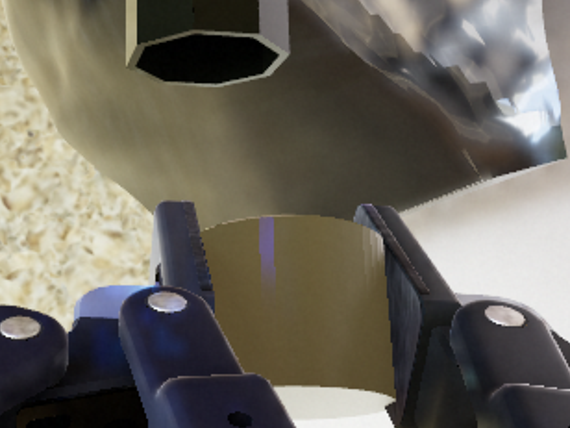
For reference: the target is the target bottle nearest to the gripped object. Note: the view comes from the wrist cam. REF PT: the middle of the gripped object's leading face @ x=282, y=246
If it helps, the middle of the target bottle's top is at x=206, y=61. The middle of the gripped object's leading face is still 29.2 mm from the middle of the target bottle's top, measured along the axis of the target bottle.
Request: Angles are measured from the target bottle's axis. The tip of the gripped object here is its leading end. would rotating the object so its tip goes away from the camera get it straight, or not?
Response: no
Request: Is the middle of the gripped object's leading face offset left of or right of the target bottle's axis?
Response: Right
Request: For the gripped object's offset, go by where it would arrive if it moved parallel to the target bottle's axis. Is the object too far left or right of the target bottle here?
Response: right
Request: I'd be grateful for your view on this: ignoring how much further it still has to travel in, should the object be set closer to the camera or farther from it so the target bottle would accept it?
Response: closer
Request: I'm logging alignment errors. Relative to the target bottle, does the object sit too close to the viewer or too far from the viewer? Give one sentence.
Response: It sits too far from the viewer.
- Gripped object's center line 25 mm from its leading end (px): x=289, y=401
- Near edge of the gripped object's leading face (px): x=285, y=212
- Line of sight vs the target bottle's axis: 70°
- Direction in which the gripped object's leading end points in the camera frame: [0.02, -0.93, 0.37]
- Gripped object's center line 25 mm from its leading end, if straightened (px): x=288, y=403
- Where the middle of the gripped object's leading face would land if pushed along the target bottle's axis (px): x=276, y=77
